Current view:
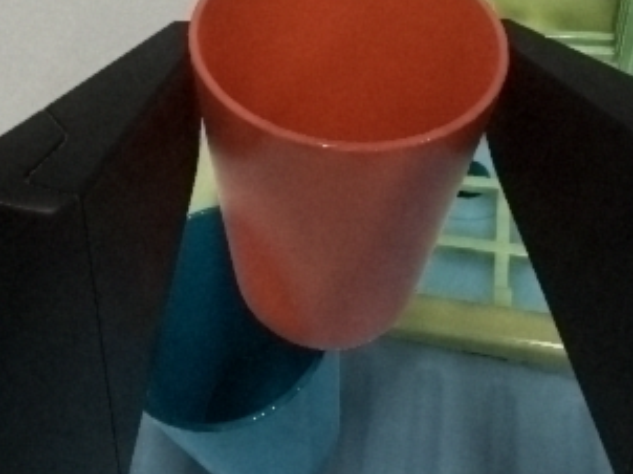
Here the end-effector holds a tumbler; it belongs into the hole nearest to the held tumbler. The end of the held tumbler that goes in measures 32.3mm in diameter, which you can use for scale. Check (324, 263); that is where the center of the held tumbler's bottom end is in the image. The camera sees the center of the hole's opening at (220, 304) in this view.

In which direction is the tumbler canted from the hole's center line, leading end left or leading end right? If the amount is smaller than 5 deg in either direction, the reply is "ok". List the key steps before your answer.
Leading end at (324, 263)
50 mm back along its center line: (345, 44)
If it were straight, that would be at (276, 64)
The difference has a component of 72.2 px right
At about 7.6 px/mm, that's 72.2 / 7.6 = 9.5 mm
Its upper end leans asin(9.5 / 50) = 11° that way, so its leading end points left
=> Left
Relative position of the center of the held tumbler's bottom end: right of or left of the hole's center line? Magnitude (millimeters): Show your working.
Leading end at (324, 263), hole at (220, 304)
Gap along the axis ≈ 5.4 mm
Pushed straight in, it lands at (328, 279)
Its miss has a component of 110.9 px right
Scale that way ≈ 5.74 px/mm
Offset = 110.9 / 5.74 = 19.3 mm
=> 19.3 mm right
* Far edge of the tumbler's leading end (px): (295, 193)
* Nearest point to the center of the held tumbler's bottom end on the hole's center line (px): (213, 289)
